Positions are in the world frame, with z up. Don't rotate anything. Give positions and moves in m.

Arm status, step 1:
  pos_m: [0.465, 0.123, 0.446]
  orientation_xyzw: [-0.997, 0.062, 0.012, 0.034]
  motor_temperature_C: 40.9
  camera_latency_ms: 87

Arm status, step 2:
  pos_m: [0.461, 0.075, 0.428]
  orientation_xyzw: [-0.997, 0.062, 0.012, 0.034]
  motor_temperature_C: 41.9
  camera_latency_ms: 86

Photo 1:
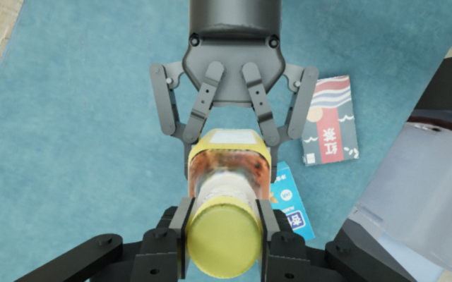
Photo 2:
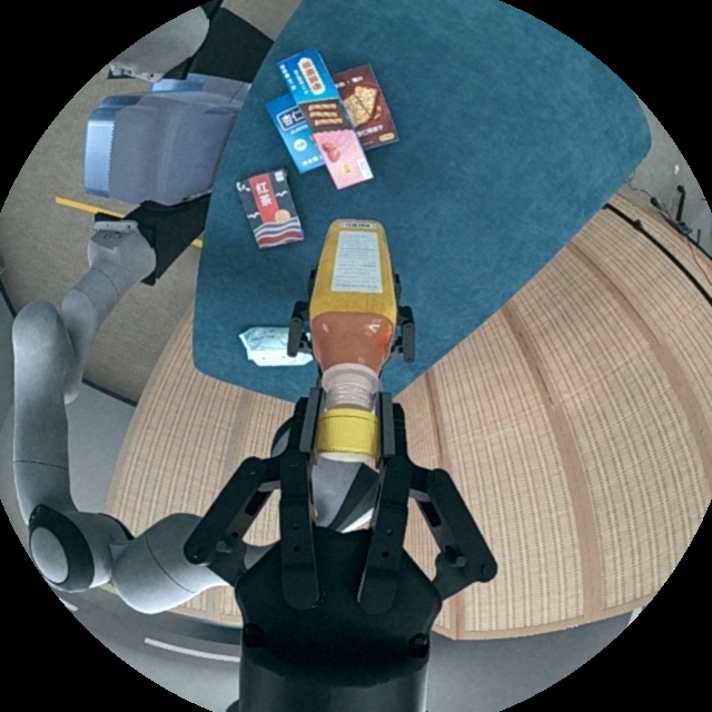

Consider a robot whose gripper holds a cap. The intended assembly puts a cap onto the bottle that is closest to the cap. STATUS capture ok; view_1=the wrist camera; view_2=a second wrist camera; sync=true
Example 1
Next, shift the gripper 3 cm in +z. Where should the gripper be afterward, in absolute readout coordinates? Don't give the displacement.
[0.461, 0.075, 0.458]
